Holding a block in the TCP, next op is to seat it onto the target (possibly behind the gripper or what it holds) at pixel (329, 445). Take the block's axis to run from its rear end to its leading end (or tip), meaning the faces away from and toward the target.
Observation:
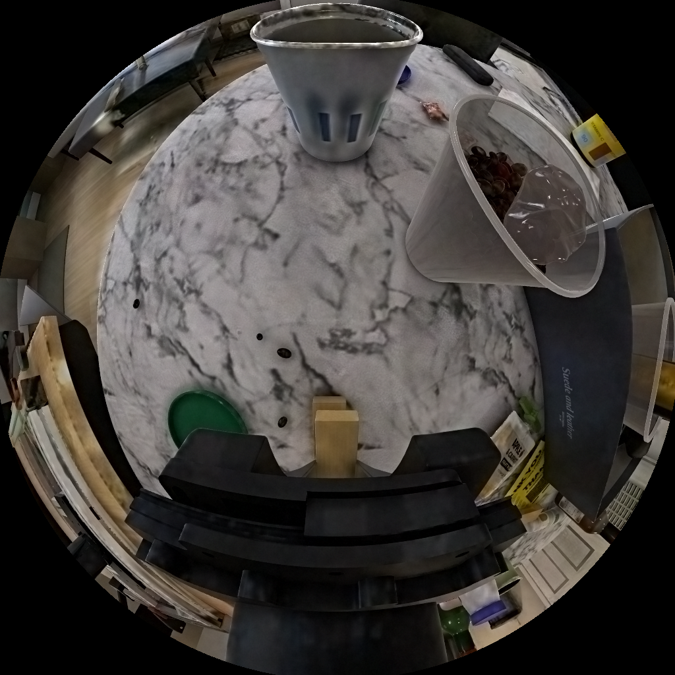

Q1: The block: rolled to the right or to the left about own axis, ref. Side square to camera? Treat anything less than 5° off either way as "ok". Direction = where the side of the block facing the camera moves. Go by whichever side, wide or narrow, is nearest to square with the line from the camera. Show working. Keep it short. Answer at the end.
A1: Across its leading end, its midline runs from (318, 456) to (354, 457)
Square to the camera, that would run from (318, 457) to (354, 457)
So it's rolled about 1° to the right
Final answer: ok
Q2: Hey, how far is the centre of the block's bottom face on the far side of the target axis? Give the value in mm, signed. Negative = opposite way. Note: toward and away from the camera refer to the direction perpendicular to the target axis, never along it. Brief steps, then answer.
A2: Leading end at (336, 457), target at (329, 445)
Gap along the axis ≈ 25.1 mm
Pushed straight on, it lands at (335, 439)
Its miss has a component of 5.9 px nearer to the camera
Scale that way ≈ 1.06 px/mm
Offset = 5.9 / 1.06 = 5.6 mm
Final answer: -5.6
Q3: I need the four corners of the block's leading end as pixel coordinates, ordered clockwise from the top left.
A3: (316, 409), (357, 409), (352, 493), (319, 493)
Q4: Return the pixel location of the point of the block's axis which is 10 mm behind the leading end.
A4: (336, 466)
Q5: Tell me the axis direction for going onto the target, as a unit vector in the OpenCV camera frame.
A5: [-0.02, -0.09, 1.00]
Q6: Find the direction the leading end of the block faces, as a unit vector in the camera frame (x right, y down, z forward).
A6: [0.00, -0.14, 0.99]
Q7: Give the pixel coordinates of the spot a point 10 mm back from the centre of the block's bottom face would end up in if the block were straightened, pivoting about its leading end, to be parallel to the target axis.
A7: (336, 465)
